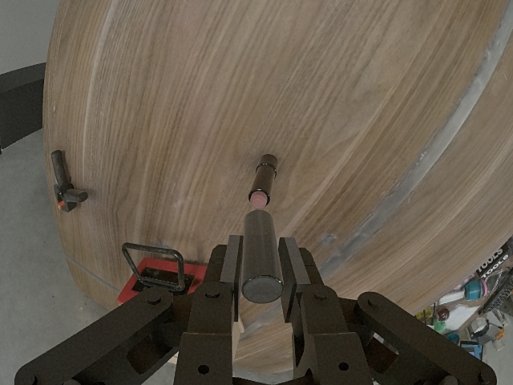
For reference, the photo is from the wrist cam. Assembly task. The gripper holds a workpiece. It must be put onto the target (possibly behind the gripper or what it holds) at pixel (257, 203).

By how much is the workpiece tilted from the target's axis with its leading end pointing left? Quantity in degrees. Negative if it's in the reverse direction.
8

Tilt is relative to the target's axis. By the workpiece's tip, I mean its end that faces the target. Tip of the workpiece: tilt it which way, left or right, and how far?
8° to the right

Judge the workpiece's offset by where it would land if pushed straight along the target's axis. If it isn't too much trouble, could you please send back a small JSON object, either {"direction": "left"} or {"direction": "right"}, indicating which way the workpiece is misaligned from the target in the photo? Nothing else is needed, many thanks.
{"direction": "right"}

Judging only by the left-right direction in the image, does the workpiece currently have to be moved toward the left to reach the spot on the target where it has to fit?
Yes

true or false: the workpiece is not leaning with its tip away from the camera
false

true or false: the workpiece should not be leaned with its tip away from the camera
true

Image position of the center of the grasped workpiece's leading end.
(258, 222)

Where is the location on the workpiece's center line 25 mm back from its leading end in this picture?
(259, 247)

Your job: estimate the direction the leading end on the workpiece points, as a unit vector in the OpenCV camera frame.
[-0.03, -0.39, 0.92]

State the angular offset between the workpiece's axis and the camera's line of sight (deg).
31

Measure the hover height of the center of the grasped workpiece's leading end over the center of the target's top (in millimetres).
19.8

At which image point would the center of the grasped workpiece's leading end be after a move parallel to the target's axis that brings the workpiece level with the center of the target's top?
(262, 204)
